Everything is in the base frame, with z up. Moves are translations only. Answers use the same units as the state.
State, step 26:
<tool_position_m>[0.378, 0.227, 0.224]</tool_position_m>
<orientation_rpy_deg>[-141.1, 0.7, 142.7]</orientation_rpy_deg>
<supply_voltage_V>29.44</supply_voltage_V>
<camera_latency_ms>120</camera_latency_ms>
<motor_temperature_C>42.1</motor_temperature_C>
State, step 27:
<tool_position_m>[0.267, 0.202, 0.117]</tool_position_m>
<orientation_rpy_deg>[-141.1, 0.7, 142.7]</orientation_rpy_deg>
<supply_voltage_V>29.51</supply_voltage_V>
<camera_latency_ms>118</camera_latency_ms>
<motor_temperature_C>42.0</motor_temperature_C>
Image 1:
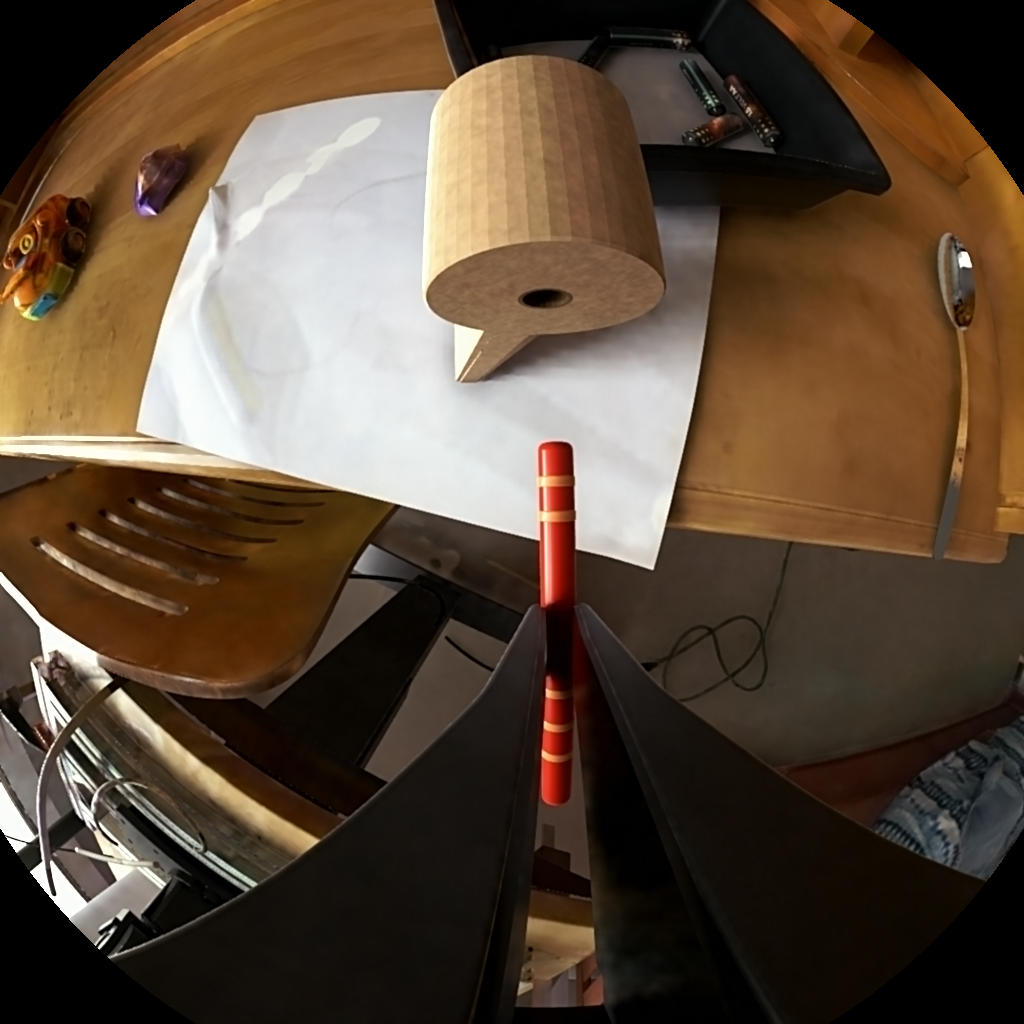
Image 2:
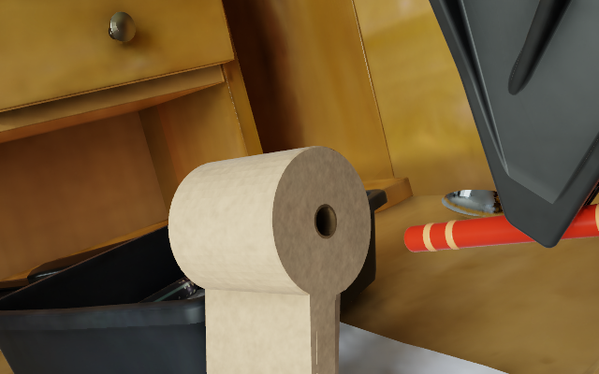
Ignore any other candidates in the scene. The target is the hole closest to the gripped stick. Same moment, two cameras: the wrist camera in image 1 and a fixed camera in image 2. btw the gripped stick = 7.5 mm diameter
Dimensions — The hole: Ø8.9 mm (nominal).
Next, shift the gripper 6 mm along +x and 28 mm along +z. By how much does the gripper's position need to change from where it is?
[0.006, 0.000, 0.028]
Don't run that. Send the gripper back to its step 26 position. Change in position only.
[0.111, 0.025, 0.107]
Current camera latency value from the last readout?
118 ms
